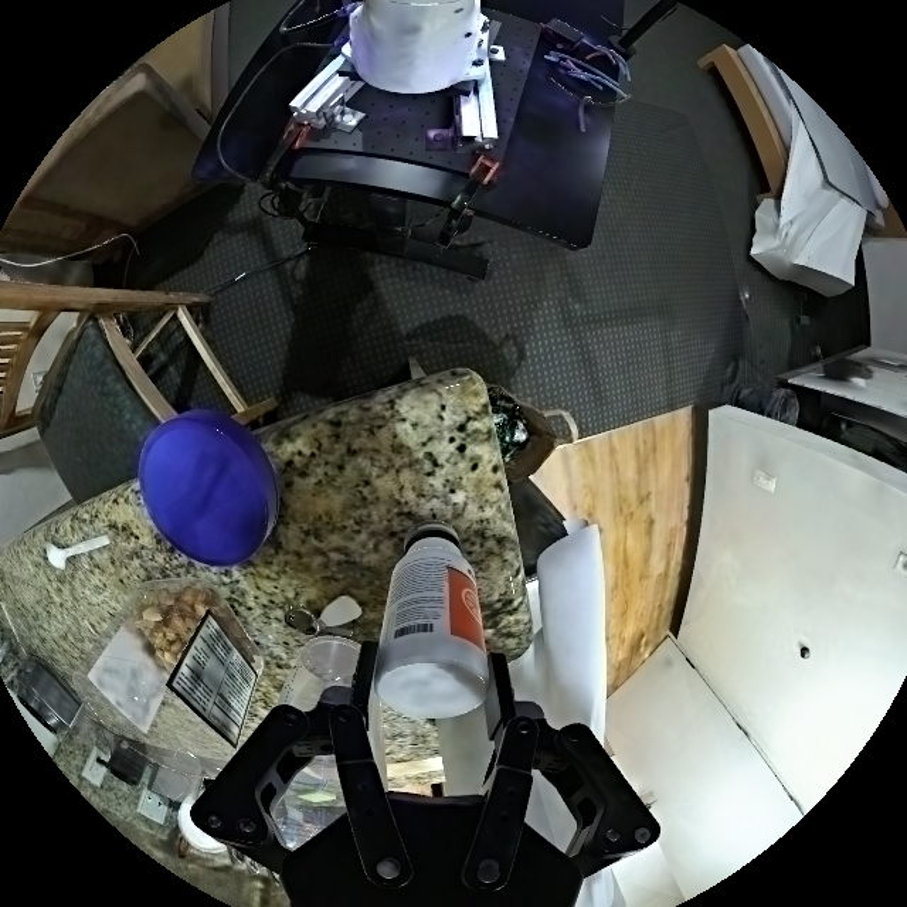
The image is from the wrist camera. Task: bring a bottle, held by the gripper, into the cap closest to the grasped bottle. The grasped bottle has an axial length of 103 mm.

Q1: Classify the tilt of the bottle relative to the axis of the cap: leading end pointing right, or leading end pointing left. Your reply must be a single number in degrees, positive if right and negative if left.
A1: 6
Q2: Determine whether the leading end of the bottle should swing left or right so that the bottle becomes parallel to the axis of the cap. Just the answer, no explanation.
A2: left
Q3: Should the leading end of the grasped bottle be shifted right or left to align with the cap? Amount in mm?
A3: 0.0 mm
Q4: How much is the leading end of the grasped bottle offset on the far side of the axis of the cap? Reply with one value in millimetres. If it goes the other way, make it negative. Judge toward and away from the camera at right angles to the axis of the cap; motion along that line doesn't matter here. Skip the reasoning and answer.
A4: -3.2
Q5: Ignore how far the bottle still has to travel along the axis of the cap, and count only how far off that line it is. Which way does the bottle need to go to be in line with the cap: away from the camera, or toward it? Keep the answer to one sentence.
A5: It needs to go away from the camera.
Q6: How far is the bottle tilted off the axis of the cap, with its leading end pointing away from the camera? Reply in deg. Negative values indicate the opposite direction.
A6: 1
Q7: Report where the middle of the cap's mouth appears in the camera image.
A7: [433, 554]
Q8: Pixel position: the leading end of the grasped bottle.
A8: [434, 560]
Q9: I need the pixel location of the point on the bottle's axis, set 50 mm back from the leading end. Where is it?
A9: [432, 612]
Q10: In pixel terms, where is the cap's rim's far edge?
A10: [436, 574]
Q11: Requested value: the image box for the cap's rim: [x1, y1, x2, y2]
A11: [406, 531, 459, 575]
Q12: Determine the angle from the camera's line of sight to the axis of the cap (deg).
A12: 35°
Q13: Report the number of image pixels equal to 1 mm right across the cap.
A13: 1.4
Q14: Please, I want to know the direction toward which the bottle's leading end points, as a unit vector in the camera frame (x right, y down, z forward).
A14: [-0.03, -0.30, 0.95]
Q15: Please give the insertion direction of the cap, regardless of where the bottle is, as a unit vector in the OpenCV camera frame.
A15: [-0.14, -0.31, 0.94]
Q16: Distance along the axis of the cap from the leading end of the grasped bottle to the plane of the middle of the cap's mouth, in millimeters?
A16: 12.7 mm
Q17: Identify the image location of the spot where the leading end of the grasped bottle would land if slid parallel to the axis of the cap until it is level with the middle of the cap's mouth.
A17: [432, 550]
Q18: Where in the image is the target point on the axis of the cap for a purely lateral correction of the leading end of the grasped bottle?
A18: [434, 564]
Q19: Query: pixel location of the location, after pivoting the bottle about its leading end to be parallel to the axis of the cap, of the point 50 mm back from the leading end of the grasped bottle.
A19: [442, 613]
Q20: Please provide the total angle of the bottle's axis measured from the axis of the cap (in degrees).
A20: 6°
